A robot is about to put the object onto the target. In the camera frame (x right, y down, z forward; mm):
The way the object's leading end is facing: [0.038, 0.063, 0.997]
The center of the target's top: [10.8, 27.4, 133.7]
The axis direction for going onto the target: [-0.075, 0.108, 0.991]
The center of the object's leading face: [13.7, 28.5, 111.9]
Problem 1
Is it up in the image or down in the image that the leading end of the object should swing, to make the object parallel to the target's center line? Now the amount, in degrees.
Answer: Down, 2.6°
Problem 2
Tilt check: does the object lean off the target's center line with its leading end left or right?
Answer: Right
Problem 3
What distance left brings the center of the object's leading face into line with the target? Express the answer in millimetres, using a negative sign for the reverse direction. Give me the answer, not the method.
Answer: 1
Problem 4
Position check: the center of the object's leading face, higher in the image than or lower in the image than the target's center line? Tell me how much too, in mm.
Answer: Lower, 3 mm
